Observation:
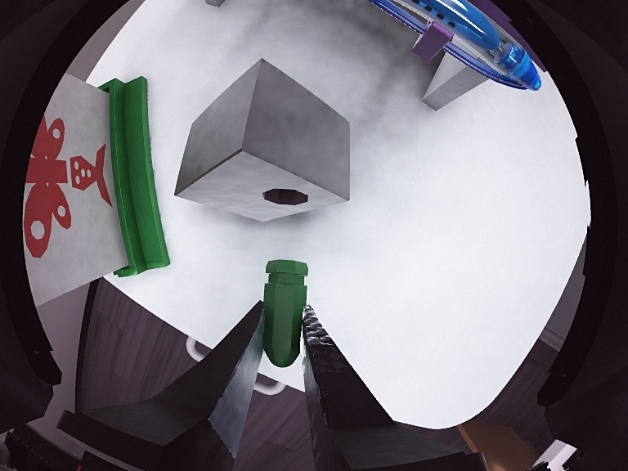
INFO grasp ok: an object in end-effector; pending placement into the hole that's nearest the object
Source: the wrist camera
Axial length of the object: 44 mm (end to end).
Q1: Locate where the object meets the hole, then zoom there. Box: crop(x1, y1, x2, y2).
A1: crop(160, 120, 420, 380)
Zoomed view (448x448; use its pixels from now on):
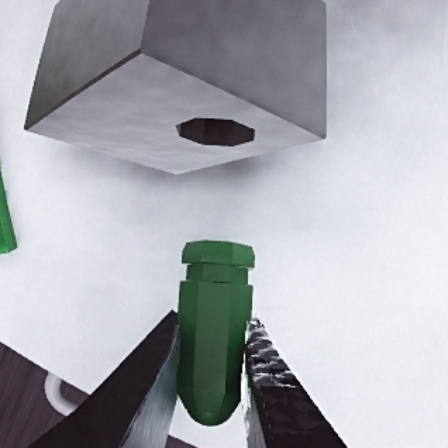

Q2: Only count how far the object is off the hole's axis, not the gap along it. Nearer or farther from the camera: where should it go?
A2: nearer
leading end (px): [219, 245]
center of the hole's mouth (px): [215, 133]
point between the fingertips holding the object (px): [214, 334]
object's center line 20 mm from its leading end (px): [214, 328]
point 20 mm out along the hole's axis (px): [208, 217]
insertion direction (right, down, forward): [0.05, -0.97, 0.22]
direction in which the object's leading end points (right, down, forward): [0.05, -0.97, 0.24]
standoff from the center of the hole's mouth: 25.0 mm
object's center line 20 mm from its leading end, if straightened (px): [214, 328]
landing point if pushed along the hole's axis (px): [227, 146]
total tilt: 1°
